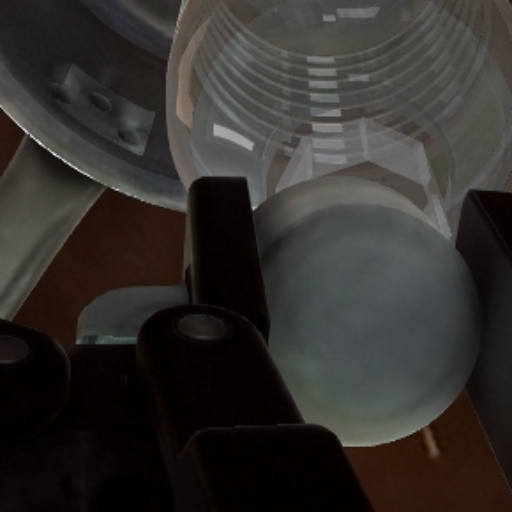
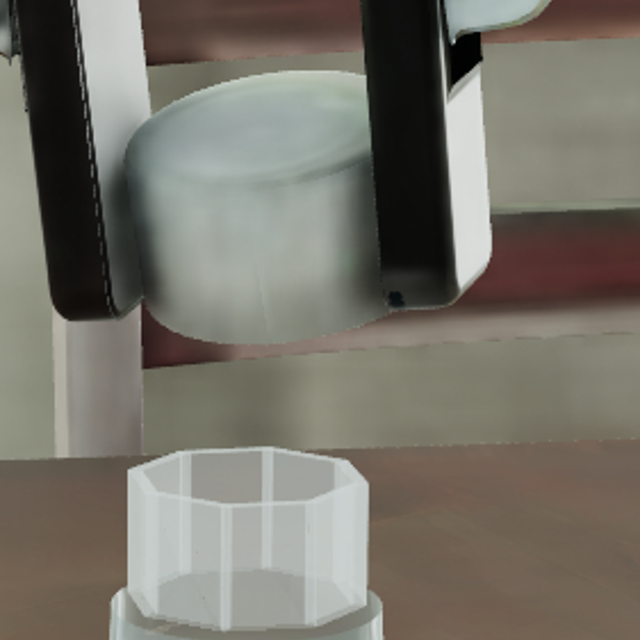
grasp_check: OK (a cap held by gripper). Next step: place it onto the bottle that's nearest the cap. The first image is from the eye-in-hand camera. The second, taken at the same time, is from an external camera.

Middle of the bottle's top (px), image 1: [362, 231]
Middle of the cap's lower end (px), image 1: [335, 290]
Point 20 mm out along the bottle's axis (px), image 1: [371, 300]
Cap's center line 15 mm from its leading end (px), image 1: [356, 325]
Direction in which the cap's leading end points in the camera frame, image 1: [0.01, -0.12, 0.99]
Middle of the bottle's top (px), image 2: [247, 476]
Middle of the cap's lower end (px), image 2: [292, 278]
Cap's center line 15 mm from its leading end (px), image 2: [270, 142]
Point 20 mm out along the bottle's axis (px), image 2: [249, 284]
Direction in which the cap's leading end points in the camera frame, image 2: [0.17, 0.88, 0.44]
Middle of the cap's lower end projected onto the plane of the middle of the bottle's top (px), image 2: [290, 483]
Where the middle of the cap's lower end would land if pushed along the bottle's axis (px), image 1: [329, 217]
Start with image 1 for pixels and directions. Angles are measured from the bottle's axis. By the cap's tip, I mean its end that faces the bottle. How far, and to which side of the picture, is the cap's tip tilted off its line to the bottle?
8.5° to the left
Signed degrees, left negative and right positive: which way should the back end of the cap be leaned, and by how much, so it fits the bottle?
-8.5°
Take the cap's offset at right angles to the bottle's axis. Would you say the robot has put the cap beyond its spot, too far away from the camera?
No
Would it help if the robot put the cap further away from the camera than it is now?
Yes
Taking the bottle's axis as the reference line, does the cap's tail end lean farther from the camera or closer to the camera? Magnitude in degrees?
Closer, 12.6°
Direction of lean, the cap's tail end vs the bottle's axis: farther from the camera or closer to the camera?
Closer
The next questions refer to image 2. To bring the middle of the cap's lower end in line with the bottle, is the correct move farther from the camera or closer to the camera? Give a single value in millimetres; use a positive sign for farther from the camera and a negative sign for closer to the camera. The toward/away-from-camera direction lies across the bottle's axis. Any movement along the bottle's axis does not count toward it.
2.7
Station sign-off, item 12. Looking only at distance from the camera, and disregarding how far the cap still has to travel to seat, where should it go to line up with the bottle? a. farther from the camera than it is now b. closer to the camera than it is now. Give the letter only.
a
